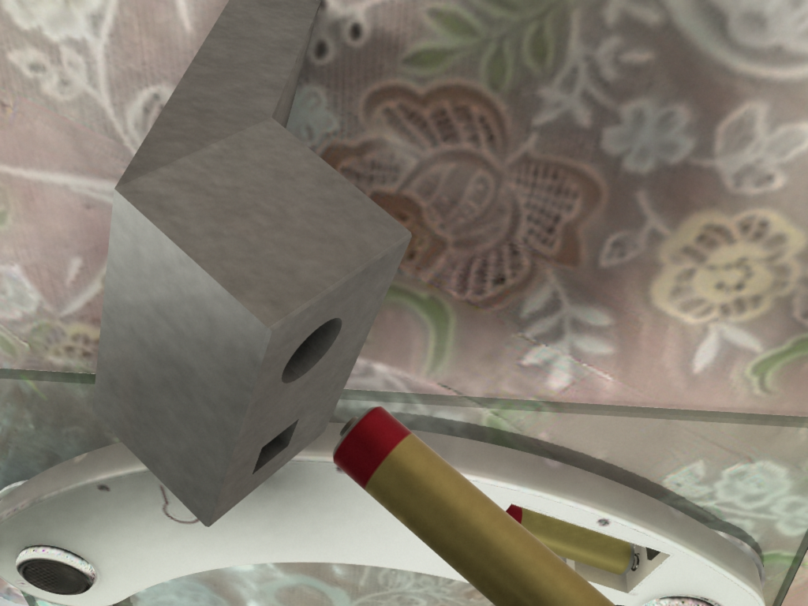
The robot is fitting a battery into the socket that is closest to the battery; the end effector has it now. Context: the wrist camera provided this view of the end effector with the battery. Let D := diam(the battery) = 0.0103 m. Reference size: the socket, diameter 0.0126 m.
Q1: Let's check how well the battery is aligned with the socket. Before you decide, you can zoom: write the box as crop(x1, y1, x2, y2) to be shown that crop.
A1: crop(100, 136, 570, 606)
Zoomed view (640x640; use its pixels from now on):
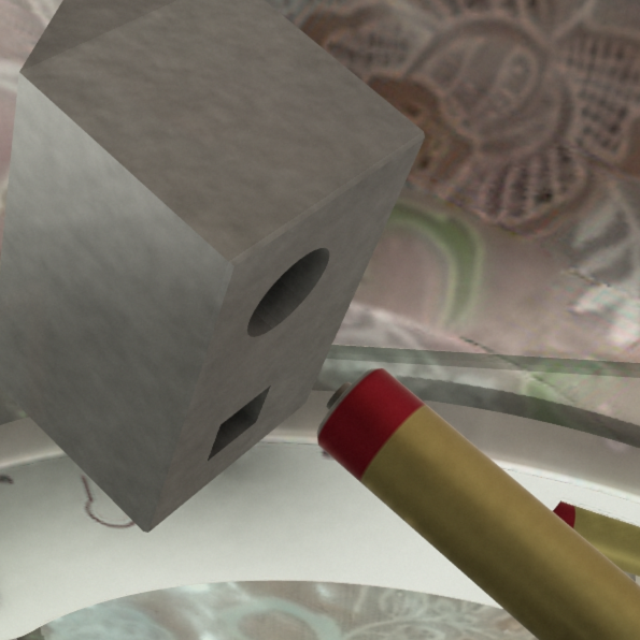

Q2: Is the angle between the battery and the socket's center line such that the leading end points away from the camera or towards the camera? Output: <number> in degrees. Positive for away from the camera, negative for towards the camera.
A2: 0

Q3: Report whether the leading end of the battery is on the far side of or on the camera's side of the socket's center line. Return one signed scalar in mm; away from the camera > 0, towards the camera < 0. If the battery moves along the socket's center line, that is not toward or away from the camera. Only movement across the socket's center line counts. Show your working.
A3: Leading end at [337, 394], socket at [289, 292]
Gap along the axis ≈ 12.4 mm
Pushed straight in, it lands at [252, 317]
Its miss has a component of 10.2 px towards the camera
Scale that way ≈ 2.7 px/mm
Offset = 10.2 / 2.7 = 3.8 mm
Answer: -3.8

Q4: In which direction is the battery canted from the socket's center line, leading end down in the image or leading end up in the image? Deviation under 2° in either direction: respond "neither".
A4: neither

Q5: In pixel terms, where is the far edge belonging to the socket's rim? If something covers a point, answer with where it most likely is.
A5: [300, 304]

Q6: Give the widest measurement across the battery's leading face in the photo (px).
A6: 92 px

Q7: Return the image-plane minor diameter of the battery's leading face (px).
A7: 18 px

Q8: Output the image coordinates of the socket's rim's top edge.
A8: [328, 249]

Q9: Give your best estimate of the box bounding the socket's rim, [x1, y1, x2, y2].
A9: [247, 247, 329, 337]

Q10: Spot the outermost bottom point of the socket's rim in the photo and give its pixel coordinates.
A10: [249, 336]

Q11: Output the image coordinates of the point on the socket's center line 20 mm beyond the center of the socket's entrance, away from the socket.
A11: [424, 414]

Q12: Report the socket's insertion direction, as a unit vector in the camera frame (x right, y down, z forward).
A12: [-0.74, -0.63, 0.25]

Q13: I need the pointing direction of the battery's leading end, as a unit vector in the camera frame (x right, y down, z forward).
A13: [-0.76, -0.61, 0.24]

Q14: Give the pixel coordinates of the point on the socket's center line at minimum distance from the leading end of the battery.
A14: [372, 367]
